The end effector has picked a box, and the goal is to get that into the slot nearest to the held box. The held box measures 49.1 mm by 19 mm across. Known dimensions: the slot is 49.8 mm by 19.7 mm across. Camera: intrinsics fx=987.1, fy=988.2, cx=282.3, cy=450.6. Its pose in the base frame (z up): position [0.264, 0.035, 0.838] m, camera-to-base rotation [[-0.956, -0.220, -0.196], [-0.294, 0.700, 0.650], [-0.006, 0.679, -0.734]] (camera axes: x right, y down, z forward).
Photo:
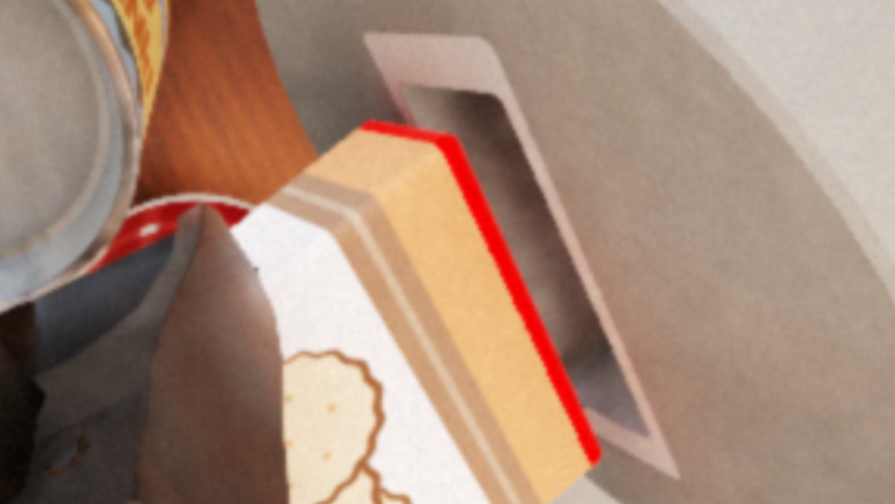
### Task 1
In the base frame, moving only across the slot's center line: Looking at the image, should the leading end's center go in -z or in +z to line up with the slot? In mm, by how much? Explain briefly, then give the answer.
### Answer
Move down in the image ≈ 0.8 mm, along [-0.78, 0.33, 0.53]
Move away from the camera ≈ -5.8 mm, along [-0.19, 0.69, -0.70]
z: 0.8 × 0.53 + -5.8 × -0.7 = 4.5 mm
So: +z, 4.5 mm

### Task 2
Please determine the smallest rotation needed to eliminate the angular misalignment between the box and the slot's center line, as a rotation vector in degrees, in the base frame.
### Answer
[-1, -1, 1]

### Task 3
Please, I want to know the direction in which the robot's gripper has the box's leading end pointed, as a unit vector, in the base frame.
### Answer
[-0.61, -0.63, -0.48]

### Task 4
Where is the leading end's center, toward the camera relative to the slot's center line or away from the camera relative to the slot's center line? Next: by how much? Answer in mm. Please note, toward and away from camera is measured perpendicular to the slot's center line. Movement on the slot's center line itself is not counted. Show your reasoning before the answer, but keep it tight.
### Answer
Leading end at x=496, y=293, slot at x=531, y=272
Gap along the axis ≈ 2.8 mm
Pushed straight in, it lands at x=514, y=278
Its miss has a component of 17.5 px away from the camera
Scale that way ≈ 3.03 px/mm
Offset = 17.5 / 3.03 = 5.8 mm
So: away, 5.8 mm

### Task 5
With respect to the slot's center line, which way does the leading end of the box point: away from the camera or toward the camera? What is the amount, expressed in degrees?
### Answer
away, 1°

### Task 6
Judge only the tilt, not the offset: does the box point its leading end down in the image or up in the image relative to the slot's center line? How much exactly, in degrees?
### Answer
down, 1°
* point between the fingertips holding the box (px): x=271, y=490
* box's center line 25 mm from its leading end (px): x=332, y=427
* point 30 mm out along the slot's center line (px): x=329, y=446
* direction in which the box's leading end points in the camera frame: [0.77, -0.63, 0.07]
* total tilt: 2°
